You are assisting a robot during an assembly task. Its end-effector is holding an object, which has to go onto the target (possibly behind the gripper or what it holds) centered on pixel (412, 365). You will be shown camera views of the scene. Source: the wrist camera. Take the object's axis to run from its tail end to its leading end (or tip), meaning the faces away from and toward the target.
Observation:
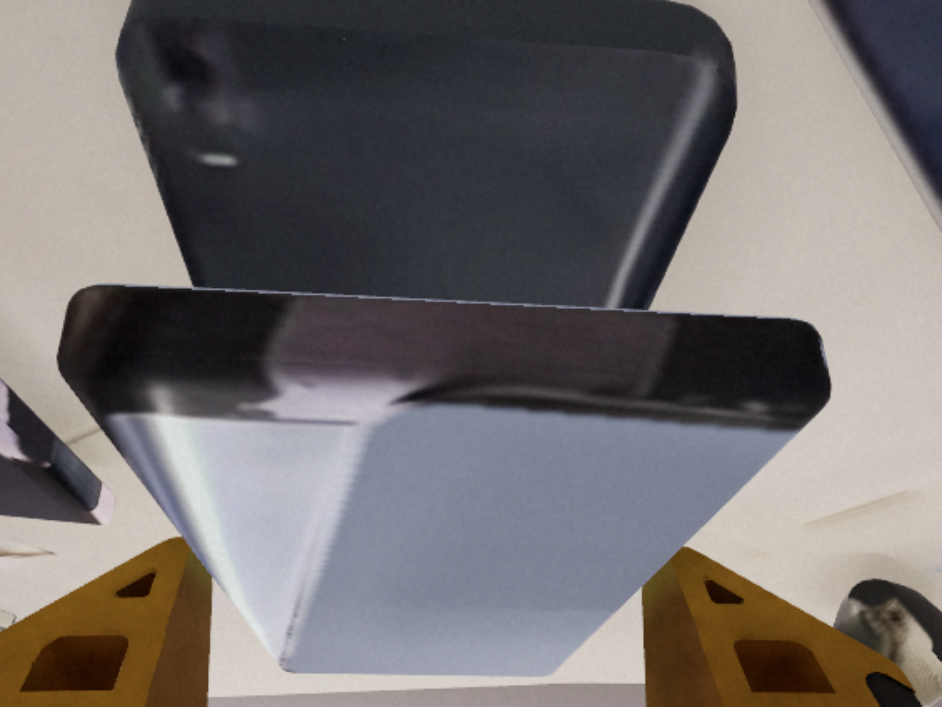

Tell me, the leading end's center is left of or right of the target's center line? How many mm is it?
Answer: 4.8 mm right

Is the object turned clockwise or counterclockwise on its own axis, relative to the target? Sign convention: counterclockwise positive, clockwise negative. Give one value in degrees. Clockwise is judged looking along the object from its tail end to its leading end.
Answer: -2

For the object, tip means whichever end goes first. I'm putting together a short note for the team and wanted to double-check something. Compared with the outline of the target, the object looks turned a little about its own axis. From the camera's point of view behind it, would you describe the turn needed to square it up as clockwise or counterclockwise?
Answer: Counterclockwise

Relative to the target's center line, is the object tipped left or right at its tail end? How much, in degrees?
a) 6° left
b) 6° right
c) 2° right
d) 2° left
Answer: b

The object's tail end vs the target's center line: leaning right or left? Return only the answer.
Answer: Right

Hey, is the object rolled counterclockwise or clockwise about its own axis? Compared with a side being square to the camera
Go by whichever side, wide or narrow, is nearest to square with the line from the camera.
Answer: Clockwise
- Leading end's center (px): (419, 542)
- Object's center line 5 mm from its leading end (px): (418, 572)
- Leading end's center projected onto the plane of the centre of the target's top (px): (439, 368)
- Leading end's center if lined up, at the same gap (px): (389, 538)
